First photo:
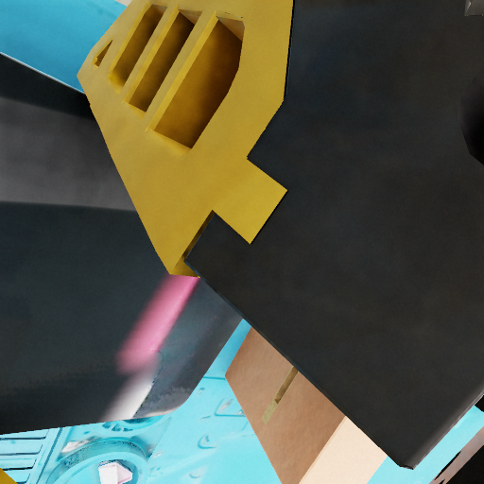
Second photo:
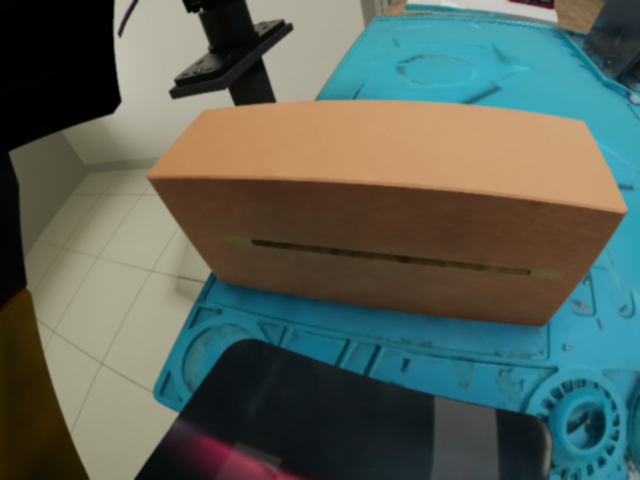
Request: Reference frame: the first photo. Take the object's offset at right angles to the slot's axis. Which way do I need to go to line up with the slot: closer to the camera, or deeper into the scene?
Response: Closer to the camera.
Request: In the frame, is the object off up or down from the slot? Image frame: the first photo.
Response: down
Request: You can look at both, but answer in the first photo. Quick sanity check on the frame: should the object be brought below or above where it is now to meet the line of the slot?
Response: Above
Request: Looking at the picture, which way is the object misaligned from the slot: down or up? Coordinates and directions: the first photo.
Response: Down
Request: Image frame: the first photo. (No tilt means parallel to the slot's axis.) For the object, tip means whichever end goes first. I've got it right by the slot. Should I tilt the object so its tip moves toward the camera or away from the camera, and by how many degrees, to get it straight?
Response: Tip toward the camera, 14°
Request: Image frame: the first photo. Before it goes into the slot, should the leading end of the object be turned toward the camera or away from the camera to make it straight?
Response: toward
